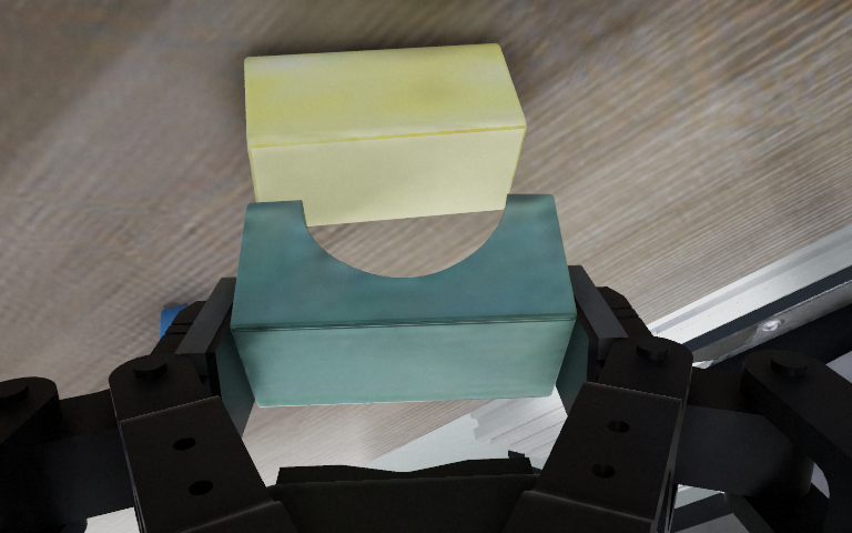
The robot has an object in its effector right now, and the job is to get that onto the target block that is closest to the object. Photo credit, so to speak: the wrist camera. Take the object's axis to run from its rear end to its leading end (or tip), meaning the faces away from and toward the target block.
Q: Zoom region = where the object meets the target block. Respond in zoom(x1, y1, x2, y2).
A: zoom(140, 20, 620, 500)
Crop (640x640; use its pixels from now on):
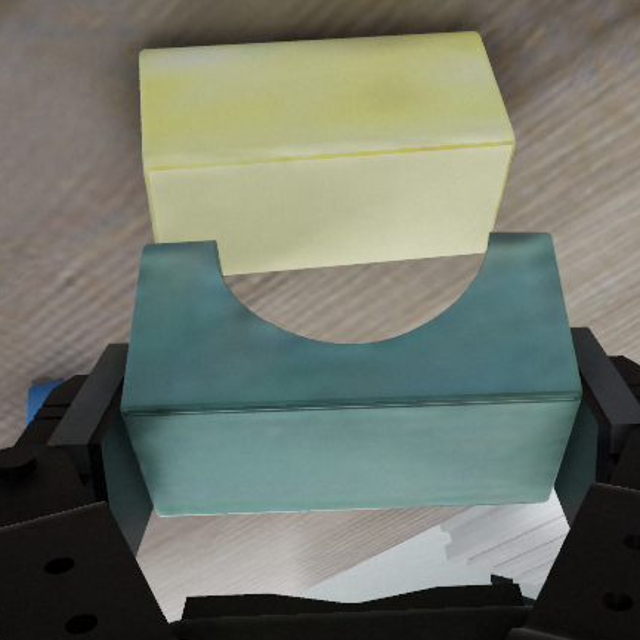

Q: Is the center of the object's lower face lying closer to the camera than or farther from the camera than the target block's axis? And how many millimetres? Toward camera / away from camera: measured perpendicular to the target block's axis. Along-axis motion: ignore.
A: 0.2 mm farther

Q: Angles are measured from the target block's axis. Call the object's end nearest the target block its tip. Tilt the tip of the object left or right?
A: Left

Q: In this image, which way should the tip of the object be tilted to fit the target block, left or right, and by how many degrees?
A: Left, 6.5 degrees

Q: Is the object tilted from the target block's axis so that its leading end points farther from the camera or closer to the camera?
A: Farther

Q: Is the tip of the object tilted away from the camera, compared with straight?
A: Yes

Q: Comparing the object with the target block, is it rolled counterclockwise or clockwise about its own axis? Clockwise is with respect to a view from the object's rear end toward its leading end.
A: Counterclockwise

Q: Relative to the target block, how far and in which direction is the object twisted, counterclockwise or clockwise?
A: It's twisted 3.0° counterclockwise.

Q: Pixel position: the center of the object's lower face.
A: (348, 299)

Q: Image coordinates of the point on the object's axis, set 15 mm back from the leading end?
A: (350, 377)

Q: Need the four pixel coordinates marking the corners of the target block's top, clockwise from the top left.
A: (137, 169), (518, 141), (491, 256), (161, 286)

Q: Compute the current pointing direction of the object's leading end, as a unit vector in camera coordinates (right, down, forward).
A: [-0.04, -0.79, 0.61]

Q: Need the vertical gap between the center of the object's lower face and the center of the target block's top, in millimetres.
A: 17.5

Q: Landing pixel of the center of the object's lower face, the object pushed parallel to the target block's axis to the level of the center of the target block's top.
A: (333, 217)
